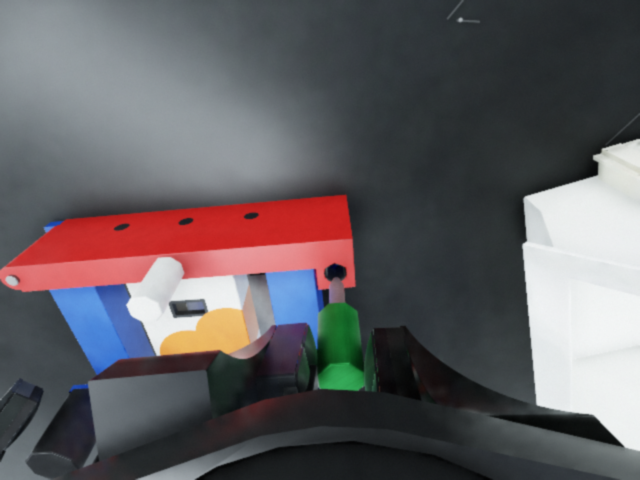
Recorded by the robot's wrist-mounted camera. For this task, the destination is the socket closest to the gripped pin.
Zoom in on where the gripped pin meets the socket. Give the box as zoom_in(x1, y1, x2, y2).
zoom_in(270, 240, 380, 350)
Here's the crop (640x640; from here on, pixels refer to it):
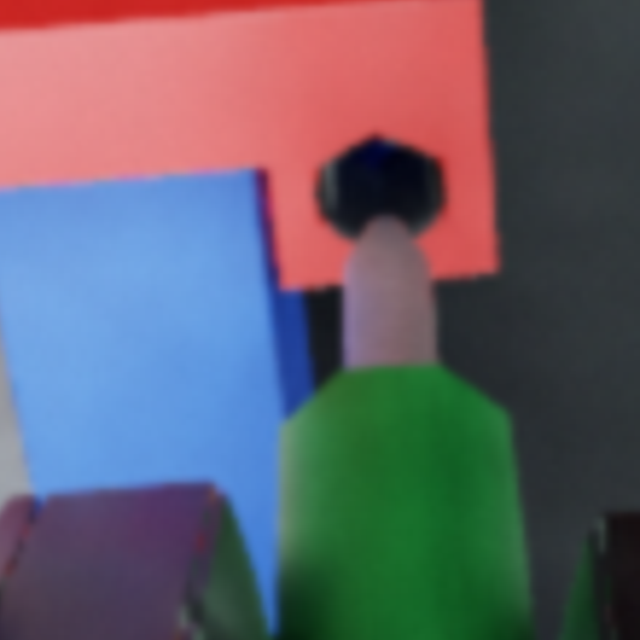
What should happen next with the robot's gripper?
Swing the gripped pin's rear end 2.7° away from the camera, pivoting on its leading end. Shift the gripped pin 1.7 mm toward the camera. Then push it straight in.
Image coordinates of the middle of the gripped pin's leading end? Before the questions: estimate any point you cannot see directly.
[385, 231]
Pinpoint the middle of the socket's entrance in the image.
[380, 195]
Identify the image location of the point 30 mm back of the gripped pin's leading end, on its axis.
[399, 514]
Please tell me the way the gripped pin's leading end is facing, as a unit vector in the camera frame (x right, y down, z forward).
[0.01, -0.47, 0.88]
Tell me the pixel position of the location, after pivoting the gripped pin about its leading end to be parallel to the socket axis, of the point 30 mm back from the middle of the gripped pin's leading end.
[402, 532]
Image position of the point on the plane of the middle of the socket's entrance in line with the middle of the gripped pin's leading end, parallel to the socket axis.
[384, 214]
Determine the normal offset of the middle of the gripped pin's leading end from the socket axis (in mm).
1.7 mm
